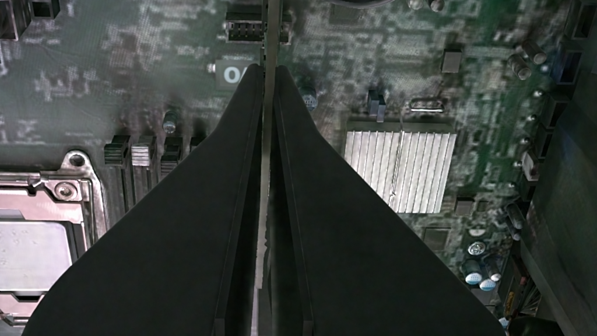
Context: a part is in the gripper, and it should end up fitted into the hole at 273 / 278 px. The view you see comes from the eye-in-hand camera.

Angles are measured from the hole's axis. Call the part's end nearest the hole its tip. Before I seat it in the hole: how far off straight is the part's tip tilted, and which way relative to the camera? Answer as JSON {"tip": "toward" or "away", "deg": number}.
{"tip": "away", "deg": 19}
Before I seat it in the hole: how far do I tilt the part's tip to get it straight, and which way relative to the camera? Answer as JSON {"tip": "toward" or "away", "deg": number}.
{"tip": "toward", "deg": 19}
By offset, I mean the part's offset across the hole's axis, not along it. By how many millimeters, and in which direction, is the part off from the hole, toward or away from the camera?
2 mm toward the camera
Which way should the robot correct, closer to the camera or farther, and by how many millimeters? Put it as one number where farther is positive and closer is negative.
+2 mm
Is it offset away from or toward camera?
Toward
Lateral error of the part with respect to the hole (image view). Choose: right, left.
Left
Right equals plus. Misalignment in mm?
-5 mm
